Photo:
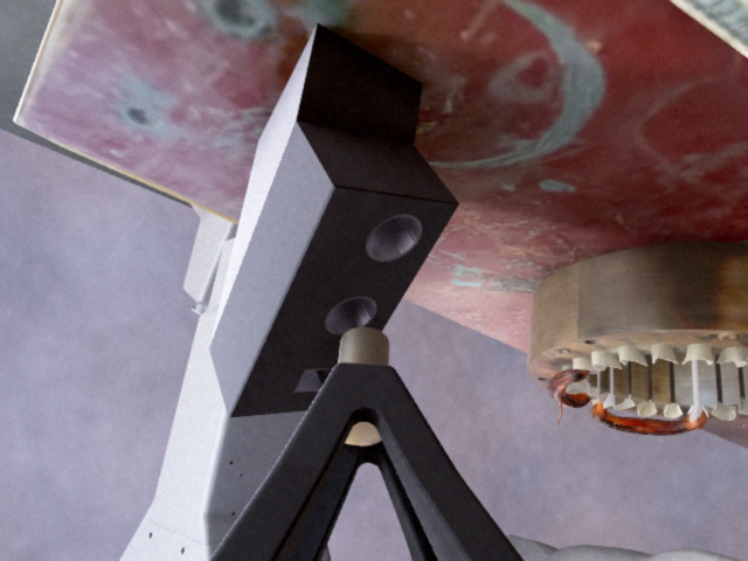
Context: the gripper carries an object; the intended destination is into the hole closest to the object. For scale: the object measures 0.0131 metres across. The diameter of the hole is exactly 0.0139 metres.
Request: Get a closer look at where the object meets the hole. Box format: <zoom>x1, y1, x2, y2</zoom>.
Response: <zoom>290, 250, 500, 460</zoom>
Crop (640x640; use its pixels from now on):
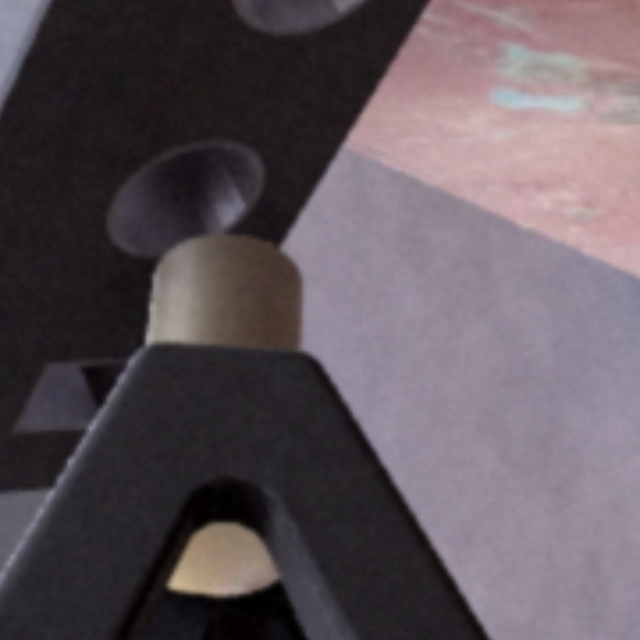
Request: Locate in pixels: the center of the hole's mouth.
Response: (186, 200)
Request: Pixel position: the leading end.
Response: (229, 281)
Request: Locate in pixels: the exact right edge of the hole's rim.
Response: (254, 166)
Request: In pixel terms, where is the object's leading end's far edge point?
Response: (246, 327)
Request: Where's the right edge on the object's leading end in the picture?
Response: (300, 270)
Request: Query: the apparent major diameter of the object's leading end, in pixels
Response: 149 px
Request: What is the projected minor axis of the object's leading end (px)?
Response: 94 px
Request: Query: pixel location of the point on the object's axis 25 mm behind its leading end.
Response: (209, 529)
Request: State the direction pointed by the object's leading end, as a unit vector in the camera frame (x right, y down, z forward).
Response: [0.05, -0.70, 0.71]
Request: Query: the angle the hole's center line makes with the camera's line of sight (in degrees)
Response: 54°
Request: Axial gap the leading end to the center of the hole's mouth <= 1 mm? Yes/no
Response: No
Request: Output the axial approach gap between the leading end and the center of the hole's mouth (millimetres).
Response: 11.6 mm
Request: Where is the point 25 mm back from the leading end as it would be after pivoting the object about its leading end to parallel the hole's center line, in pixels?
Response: (346, 517)
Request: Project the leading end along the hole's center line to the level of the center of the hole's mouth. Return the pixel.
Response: (182, 187)
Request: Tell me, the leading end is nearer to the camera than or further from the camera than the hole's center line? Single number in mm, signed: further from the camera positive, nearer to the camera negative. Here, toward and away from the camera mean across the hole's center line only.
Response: -2.1
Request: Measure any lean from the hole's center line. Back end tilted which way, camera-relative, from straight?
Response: Toward the camera.
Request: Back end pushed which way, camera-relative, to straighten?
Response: Away from the camera.
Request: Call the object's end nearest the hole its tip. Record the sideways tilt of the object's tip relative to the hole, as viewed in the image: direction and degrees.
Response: Right, 24°
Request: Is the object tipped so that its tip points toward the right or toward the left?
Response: Its tip points toward the right.
